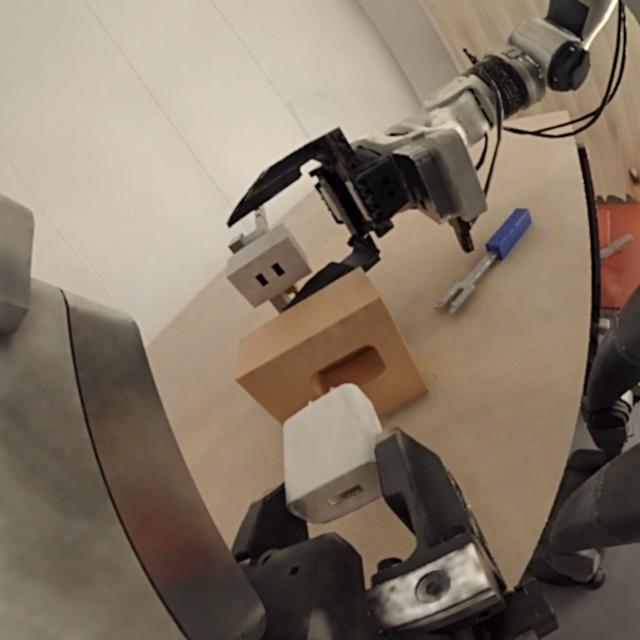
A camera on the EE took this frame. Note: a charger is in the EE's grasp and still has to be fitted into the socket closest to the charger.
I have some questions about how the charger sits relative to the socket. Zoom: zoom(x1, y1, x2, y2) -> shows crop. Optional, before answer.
zoom(160, 270, 480, 590)
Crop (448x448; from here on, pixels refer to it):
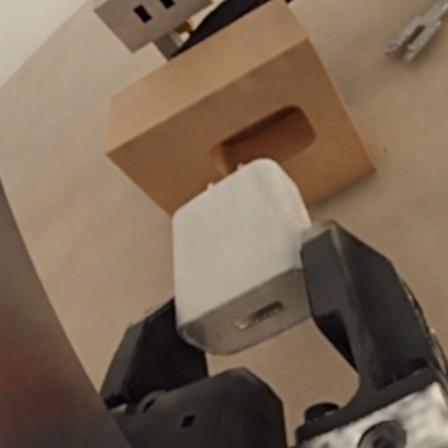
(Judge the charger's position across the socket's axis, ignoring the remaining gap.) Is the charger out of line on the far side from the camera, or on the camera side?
On the camera side, 10 mm.
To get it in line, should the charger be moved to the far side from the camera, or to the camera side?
To the far side from the camera, 10 mm.
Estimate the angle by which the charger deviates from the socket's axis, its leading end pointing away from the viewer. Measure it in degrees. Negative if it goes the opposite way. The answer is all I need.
7
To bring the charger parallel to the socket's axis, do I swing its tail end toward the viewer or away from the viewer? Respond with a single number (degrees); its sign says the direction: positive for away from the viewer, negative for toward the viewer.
7
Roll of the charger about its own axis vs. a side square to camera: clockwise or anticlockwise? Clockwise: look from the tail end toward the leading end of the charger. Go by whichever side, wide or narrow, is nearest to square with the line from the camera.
Anticlockwise
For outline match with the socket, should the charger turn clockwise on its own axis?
Yes
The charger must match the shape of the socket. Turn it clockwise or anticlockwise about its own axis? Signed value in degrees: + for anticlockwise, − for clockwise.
-5
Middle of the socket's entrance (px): [263, 146]
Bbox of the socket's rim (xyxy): [201, 98, 321, 187]
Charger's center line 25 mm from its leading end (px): [238, 225]
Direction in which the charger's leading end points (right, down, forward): [-0.11, -0.39, 0.91]
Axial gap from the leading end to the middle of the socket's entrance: 23 mm
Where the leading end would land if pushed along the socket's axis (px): [220, 137]
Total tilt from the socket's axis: 7°
